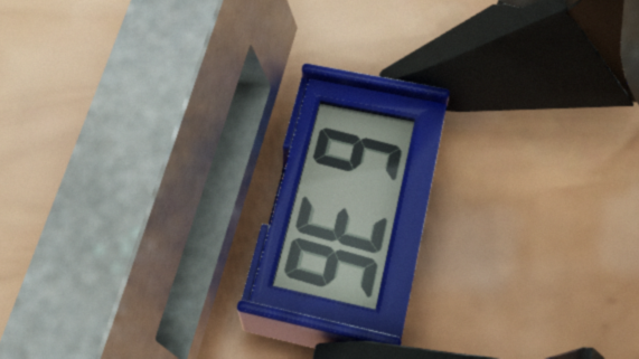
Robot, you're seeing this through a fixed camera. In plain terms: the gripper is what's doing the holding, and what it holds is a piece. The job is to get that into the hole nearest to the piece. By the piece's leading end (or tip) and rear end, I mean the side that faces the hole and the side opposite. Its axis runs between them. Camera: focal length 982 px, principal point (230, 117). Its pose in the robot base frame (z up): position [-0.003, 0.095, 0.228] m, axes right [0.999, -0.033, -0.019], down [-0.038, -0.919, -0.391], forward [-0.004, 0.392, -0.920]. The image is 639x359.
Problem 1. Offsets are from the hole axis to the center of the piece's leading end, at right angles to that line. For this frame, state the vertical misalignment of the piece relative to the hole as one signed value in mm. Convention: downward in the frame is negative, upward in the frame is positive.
+3.9 mm
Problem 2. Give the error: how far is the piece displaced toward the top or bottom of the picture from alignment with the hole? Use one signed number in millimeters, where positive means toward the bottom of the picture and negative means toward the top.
-3.9 mm
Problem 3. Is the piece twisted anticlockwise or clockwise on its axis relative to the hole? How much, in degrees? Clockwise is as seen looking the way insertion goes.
clockwise, 3°
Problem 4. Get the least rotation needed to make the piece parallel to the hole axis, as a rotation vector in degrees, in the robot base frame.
[-2, -9, -2]
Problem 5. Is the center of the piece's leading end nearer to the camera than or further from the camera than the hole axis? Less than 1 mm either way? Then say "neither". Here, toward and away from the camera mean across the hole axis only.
further
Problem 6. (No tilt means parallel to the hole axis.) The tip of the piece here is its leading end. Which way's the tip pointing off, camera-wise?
Toward the camera.
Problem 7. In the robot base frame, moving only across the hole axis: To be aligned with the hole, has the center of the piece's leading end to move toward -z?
no
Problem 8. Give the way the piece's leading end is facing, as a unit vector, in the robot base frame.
[-0.95, 0.29, -0.09]
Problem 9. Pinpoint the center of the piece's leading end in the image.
(273, 192)
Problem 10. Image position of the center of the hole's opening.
(218, 200)
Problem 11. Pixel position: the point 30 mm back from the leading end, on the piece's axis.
(404, 220)
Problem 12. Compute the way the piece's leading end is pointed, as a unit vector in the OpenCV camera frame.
[-0.96, -0.19, 0.20]
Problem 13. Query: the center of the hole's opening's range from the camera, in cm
20.1 cm
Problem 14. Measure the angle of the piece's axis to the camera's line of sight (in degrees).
82°
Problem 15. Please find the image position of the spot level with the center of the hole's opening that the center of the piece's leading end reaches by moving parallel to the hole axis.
(259, 190)
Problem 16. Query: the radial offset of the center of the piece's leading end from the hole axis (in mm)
25.9 mm
